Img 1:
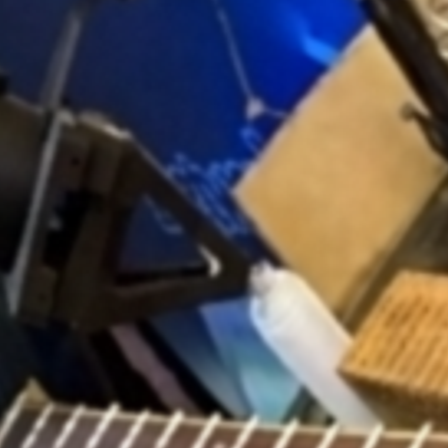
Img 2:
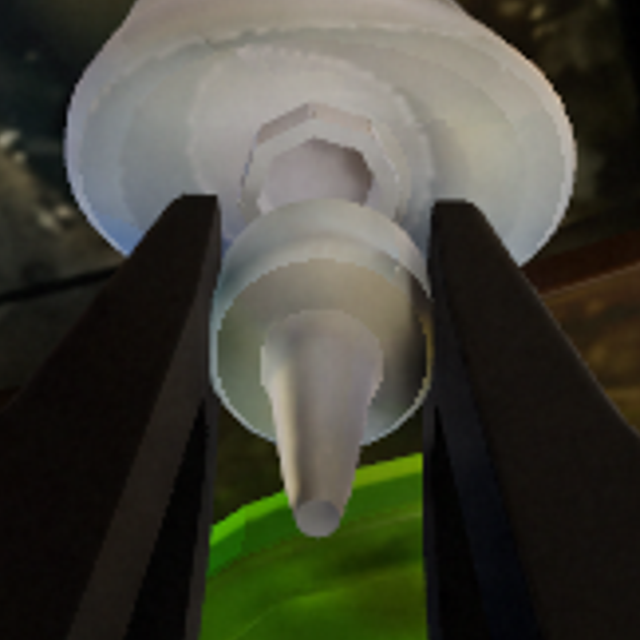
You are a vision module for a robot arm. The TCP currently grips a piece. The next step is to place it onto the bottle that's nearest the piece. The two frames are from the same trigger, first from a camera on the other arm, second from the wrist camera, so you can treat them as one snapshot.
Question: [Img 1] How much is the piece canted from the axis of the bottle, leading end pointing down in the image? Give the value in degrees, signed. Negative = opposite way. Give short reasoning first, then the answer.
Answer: Leading end at x=241, y=283
10 mm back along its center line: x=225, y=266
If it were straight, that would be at x=226, y=265
The difference has a component of 1.3 px down in the image
At about 2.47 px/mm, that's 1.3 / 2.47 = 0.5 mm
Its back end leans asin(0.5 / 10) = 3° that way, so its leading end points up in the image
=> -3
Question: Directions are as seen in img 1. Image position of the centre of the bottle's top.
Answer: x=256, y=273
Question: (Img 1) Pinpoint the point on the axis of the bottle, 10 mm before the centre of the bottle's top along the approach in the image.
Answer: x=241, y=254
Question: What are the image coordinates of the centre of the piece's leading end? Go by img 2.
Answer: x=323, y=301
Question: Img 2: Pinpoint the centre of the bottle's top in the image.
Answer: x=320, y=197
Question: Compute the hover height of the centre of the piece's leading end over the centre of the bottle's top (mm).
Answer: 2.1 mm
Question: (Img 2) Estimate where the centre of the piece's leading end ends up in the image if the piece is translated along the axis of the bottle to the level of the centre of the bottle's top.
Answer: x=322, y=293
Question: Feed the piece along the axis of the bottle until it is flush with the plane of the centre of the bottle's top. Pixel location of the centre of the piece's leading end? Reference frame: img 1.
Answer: x=244, y=287
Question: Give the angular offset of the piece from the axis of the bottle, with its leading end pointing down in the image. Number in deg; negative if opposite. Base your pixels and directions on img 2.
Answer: -3
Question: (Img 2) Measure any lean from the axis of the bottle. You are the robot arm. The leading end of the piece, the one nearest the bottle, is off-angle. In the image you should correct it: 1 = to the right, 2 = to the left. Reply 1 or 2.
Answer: 2
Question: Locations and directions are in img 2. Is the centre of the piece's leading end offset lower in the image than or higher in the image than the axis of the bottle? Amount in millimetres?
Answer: Lower, 7.6 mm
